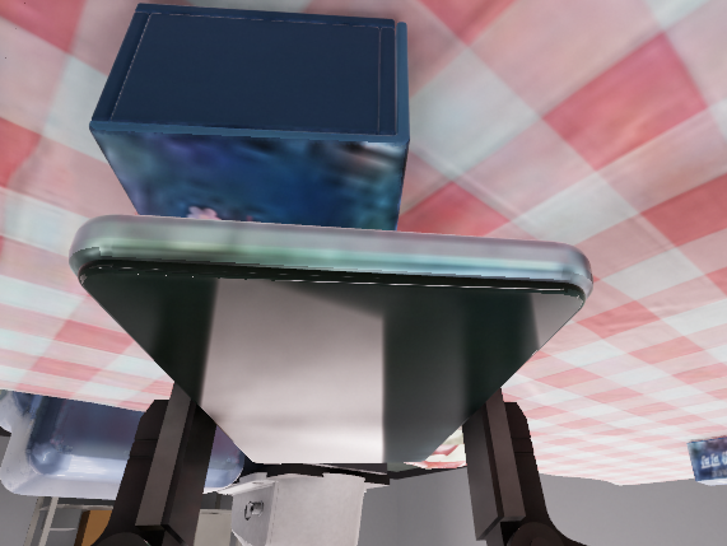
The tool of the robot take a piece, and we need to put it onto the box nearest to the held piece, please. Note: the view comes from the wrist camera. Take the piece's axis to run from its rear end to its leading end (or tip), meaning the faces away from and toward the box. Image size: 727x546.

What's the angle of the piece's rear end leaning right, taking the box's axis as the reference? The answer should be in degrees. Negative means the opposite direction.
0

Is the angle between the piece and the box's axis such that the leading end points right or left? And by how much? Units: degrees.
0°

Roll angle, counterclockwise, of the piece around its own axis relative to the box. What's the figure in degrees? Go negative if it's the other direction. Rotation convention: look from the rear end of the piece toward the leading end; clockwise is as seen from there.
-1

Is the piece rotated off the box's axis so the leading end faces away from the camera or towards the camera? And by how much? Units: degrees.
Towards, 1°

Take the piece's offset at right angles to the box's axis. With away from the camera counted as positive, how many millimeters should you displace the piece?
8.7 mm
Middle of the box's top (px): [291, 332]
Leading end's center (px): [343, 390]
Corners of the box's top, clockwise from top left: [64, 124], [409, 146], [370, 404], [246, 403]
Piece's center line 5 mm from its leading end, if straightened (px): [342, 407]
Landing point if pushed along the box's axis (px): [346, 323]
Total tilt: 1°
